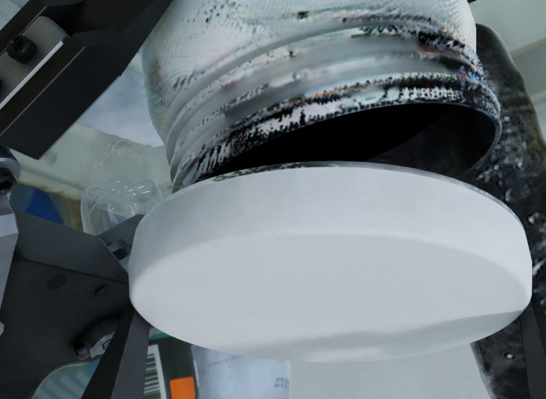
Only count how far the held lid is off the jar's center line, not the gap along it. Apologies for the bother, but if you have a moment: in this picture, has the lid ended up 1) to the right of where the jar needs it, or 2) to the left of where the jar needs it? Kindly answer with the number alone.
2

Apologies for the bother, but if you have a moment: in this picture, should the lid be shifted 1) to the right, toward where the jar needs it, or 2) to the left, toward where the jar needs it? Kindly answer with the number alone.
1

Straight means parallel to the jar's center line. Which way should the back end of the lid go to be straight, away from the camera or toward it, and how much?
Away from the camera, 12 degrees.

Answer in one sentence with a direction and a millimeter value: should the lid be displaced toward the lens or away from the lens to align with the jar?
It should be displaced 12.3 mm away from the lens.

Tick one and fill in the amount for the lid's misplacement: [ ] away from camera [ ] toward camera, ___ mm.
Toward camera, 12.3 mm

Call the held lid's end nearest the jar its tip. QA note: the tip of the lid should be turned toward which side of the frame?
Left

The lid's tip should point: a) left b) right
a
